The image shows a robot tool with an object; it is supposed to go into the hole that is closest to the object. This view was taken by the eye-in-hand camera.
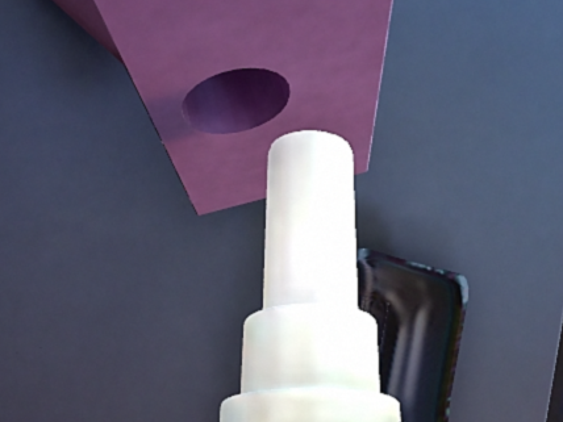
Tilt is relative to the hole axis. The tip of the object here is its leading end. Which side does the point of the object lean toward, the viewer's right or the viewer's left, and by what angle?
The viewer's right, 15.3°

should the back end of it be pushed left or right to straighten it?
right

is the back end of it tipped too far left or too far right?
left

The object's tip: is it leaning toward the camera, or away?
away

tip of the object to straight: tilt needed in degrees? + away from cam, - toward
-4.2°

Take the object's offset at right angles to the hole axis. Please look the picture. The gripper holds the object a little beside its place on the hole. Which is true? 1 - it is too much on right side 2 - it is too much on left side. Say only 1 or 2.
1

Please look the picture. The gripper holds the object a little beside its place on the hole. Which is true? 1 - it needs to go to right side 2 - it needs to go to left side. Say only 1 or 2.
2

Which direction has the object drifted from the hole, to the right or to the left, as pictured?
It has drifted to the right.

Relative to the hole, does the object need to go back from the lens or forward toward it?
Back from the lens, 1.4 mm.

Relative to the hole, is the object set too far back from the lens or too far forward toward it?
Too far forward toward the lens, 1.4 mm.
